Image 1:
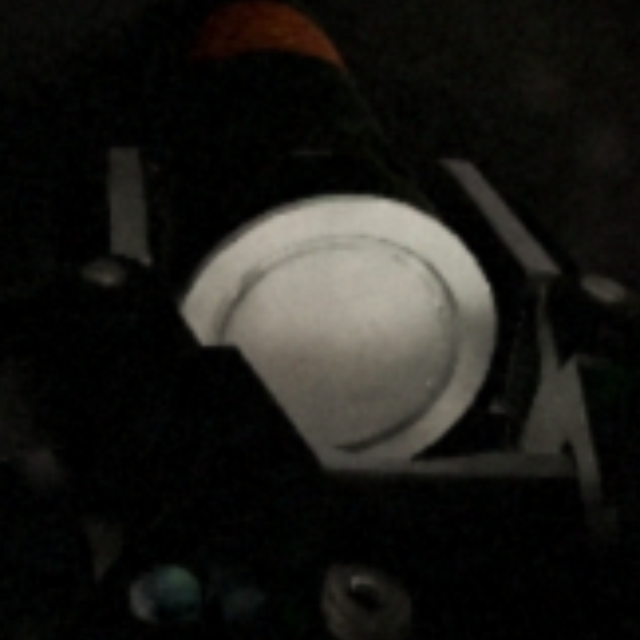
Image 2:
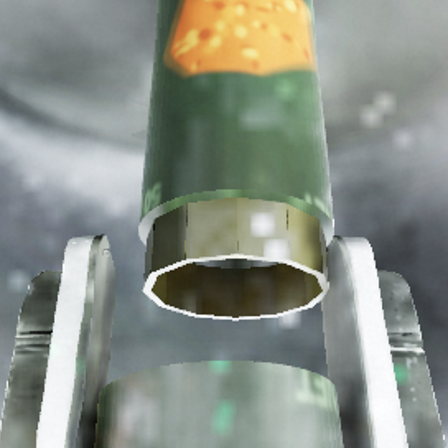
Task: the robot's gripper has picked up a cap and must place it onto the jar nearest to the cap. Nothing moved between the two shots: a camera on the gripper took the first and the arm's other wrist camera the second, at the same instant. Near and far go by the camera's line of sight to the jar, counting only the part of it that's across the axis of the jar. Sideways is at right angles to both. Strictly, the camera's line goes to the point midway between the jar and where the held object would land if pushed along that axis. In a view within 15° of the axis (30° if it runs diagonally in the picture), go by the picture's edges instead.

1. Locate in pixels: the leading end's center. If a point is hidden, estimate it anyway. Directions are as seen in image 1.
[307, 294]

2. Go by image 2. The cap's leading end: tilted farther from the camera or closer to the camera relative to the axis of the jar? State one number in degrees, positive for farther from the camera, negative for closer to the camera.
4.0

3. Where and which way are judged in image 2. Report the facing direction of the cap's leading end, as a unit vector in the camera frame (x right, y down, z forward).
[-0.03, -0.79, 0.62]

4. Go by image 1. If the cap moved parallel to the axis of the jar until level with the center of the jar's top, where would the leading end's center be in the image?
[284, 221]

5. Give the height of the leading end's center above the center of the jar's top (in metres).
0.0207

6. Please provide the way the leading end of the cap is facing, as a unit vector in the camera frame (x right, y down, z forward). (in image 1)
[-0.02, -0.40, 0.91]

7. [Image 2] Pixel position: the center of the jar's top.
[236, 291]

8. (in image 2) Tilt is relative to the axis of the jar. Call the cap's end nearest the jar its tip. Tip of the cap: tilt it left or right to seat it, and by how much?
Right by 2.3°

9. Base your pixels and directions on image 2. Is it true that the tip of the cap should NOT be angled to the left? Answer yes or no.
yes

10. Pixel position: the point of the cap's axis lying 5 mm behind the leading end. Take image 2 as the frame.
[218, 431]

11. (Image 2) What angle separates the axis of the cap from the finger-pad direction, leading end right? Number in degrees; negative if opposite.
-1.1

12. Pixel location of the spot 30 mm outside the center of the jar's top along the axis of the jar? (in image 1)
[337, 373]

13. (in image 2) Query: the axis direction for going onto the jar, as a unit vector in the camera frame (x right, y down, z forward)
[0.01, -0.83, 0.56]

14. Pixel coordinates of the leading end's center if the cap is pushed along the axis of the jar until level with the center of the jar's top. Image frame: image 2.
[220, 280]

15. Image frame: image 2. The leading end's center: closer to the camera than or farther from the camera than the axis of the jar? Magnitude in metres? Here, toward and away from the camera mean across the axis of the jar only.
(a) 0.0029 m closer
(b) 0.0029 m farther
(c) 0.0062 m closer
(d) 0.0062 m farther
c

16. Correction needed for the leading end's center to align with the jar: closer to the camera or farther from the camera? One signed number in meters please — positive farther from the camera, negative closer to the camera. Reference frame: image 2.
0.0062

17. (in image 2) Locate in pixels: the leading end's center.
[218, 399]

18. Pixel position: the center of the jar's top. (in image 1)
[301, 257]

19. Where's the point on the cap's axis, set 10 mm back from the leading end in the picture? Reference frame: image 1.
[324, 331]

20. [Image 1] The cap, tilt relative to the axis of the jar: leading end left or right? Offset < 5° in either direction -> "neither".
neither

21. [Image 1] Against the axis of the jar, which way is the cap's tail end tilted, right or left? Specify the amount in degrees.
3.6° right
